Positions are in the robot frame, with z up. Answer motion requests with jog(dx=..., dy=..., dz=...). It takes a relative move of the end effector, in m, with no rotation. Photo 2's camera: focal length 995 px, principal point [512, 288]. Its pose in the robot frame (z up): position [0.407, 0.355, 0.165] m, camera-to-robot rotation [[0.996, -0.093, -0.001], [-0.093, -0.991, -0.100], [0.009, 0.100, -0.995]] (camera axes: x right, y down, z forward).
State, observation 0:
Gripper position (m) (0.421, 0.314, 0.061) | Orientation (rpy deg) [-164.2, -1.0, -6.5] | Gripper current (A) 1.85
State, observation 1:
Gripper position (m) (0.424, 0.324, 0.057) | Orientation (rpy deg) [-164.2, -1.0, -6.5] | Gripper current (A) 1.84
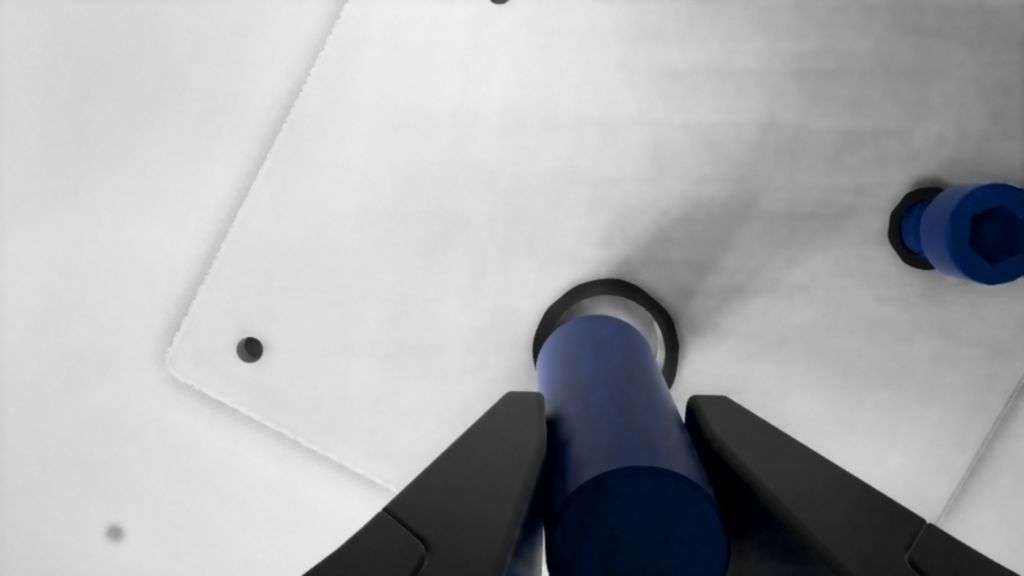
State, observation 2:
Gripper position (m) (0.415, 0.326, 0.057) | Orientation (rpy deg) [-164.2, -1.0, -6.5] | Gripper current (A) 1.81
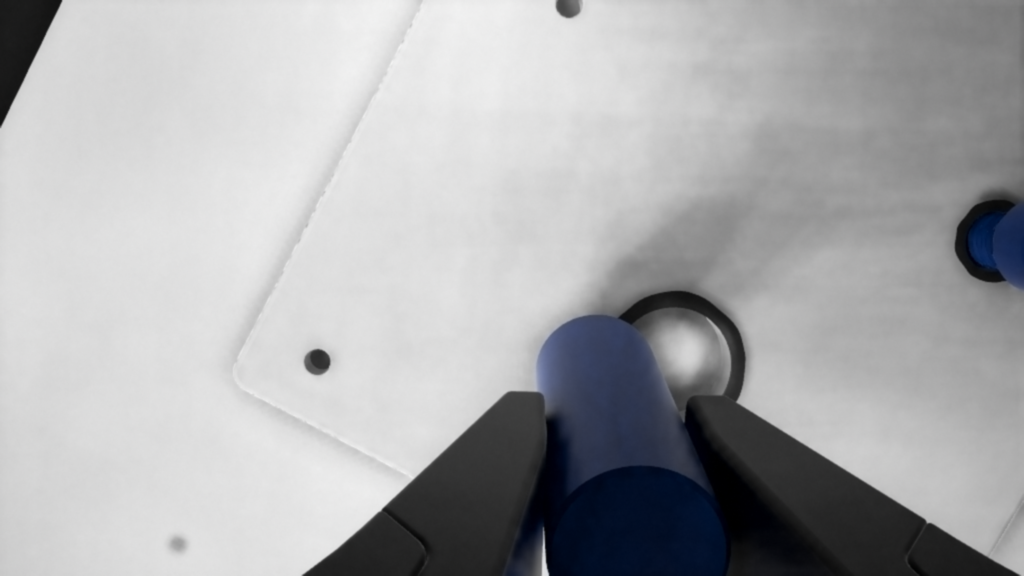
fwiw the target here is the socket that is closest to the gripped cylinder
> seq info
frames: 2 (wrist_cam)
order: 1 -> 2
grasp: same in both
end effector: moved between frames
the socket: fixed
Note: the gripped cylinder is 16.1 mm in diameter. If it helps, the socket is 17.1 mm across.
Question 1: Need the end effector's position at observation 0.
(0.421, 0.314, 0.061)

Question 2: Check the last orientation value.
[-164.2, -1.0, -6.5]
